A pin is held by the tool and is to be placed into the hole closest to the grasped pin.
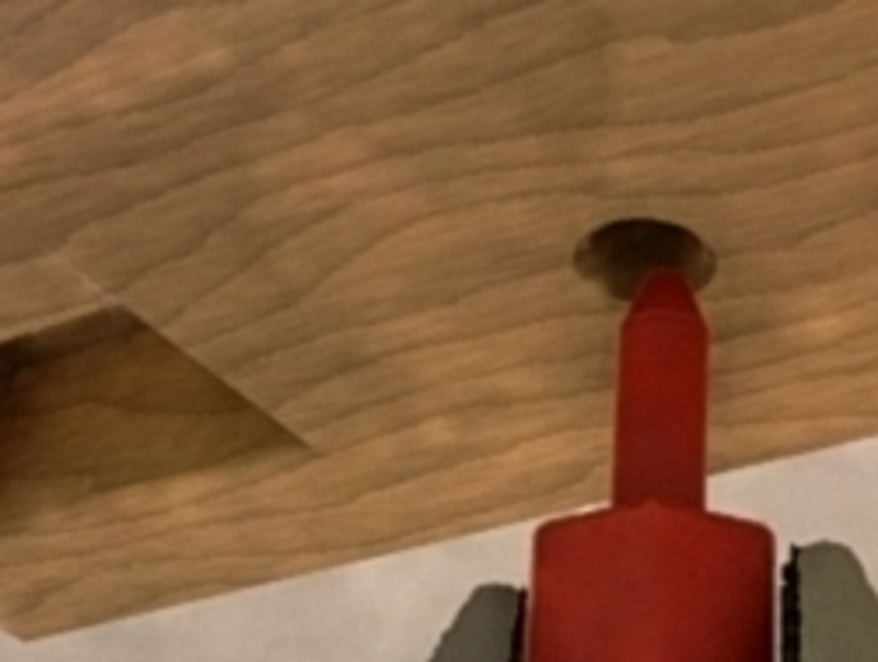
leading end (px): (666, 276)
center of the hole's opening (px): (645, 262)
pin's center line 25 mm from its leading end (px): (655, 583)
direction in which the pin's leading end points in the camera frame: [-0.01, -0.90, 0.44]
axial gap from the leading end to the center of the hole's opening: 1.2 mm
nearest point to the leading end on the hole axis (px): (644, 274)
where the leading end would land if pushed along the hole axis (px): (666, 263)
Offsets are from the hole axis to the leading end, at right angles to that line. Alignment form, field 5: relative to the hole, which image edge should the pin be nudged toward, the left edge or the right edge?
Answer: Left edge
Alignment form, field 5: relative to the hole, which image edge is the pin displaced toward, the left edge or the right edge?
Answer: Right edge
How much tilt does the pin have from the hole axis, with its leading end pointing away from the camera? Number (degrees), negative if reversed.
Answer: -7
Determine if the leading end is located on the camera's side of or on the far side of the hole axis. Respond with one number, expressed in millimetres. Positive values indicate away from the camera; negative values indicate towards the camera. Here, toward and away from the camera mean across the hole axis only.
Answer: 0.0
